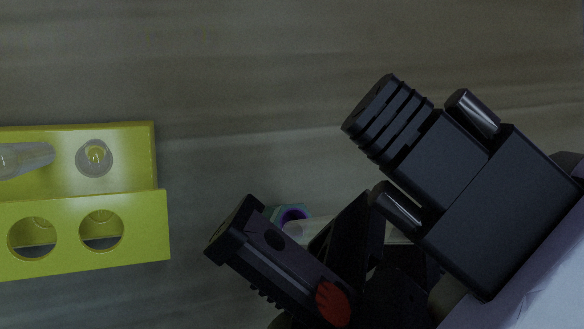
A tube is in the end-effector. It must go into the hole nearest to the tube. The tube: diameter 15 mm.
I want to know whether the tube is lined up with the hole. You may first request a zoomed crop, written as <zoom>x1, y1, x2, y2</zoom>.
<zoom>250, 190, 350, 290</zoom>
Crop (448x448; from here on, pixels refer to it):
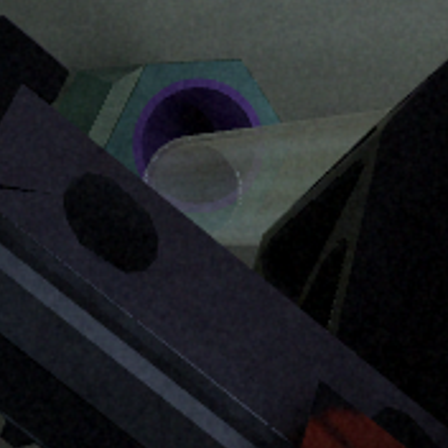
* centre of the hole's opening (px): (198, 145)
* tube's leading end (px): (192, 190)
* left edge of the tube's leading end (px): (141, 190)
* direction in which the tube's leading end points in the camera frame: [-0.28, 0.15, 0.95]
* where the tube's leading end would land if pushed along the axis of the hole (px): (190, 190)
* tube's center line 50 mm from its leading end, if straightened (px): (243, 187)

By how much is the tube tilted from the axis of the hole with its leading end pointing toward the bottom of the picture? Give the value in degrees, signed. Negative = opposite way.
1

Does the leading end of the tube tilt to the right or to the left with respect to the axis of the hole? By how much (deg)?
left, 10°

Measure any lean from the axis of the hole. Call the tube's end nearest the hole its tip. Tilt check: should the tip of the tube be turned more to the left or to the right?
right

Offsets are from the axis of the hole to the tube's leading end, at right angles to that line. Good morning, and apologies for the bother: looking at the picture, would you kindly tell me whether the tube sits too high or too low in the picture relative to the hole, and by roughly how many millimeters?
Too low, by 6 mm

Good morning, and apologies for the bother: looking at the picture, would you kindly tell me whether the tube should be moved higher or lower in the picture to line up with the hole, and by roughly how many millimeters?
Higher, by 6 mm
